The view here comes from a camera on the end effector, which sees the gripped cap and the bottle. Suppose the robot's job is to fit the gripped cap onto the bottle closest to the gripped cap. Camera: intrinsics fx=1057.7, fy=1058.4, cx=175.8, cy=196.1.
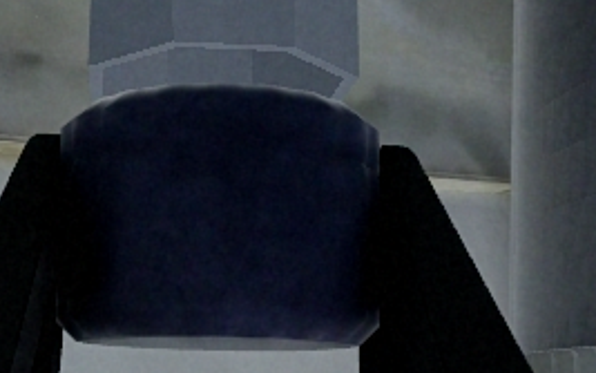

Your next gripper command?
Move the gripped cap 4.3 mm to the near side. Then slide it straight on.
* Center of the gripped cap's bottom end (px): (219, 123)
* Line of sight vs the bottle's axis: 72 degrees
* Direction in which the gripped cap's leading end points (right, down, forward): [0.02, -0.98, 0.19]
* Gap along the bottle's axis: 2.5 mm
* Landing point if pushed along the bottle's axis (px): (219, 101)
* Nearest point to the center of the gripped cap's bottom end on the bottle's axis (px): (218, 111)
